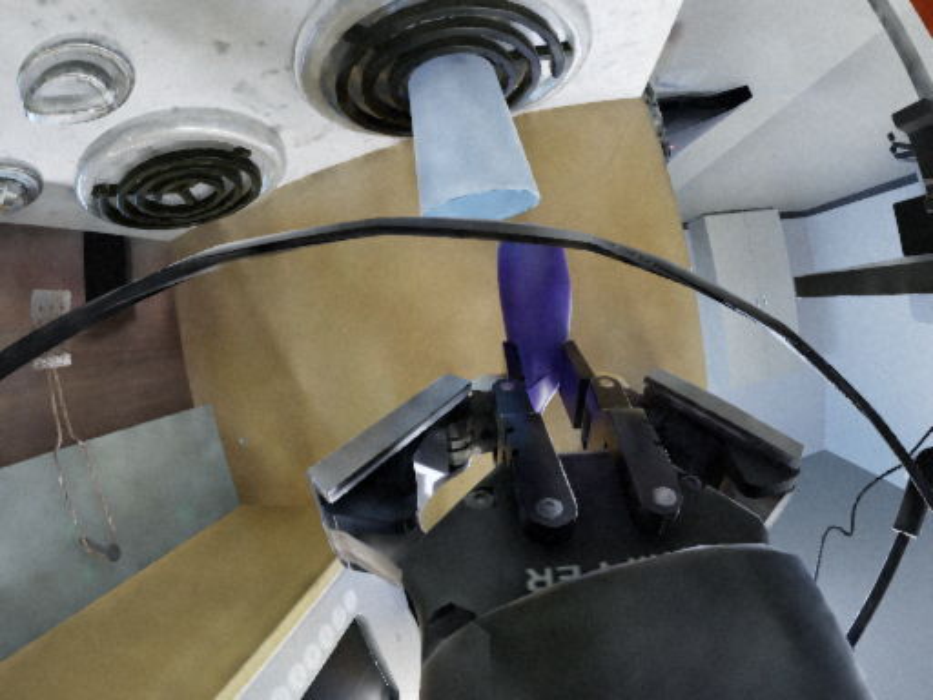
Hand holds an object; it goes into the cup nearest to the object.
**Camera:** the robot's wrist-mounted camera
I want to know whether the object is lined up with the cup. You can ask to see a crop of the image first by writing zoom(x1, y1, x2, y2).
zoom(400, 130, 690, 420)
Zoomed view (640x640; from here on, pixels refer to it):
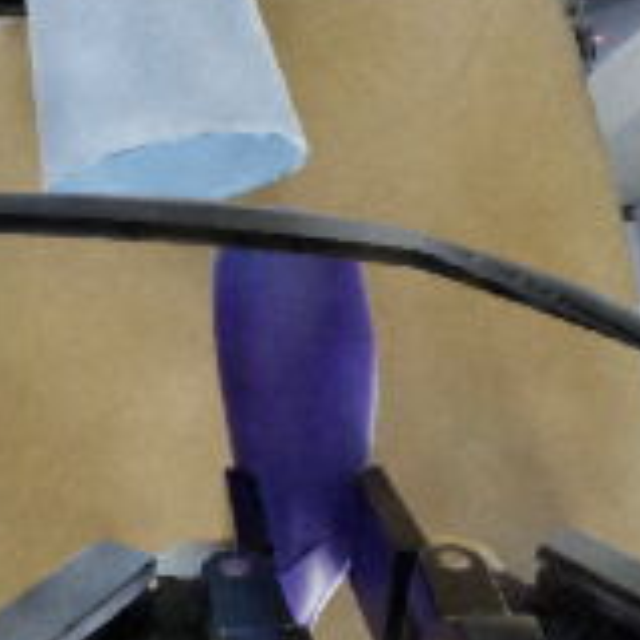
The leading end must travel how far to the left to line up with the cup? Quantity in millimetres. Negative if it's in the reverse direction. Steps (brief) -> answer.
Leading end at (278, 208), cup at (177, 179)
Gap along the axis ≈ 5.2 mm
Pushed straight in, it lands at (273, 184)
Its miss has a component of 92.6 px to the right
Scale that way ≈ 5.23 px/mm
Offset = 92.6 / 5.23 = 17.7 mm
Answer: 17.7
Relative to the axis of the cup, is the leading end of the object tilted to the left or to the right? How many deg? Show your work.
Leading end at (278, 208)
50 mm back along its center line: (301, 457)
If it were straight, that would be at (327, 454)
The difference has a component of 27.3 px to the left
At about 5.06 px/mm, that's 27.3 / 5.06 = 5.4 mm
Its rear end leans asin(5.4 / 50) = 6° that way, so its leading end points to the right
Answer: 6 degrees right
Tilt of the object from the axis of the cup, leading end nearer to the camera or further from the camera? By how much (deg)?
4 degrees further
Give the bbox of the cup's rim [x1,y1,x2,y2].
[52, 134, 302, 216]
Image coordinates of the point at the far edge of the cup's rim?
(189, 206)
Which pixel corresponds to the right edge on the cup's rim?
(303, 154)
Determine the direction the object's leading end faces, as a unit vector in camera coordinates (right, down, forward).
[-0.07, -1.00, -0.02]
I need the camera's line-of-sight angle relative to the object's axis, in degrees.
74
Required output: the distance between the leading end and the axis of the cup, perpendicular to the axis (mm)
25.7
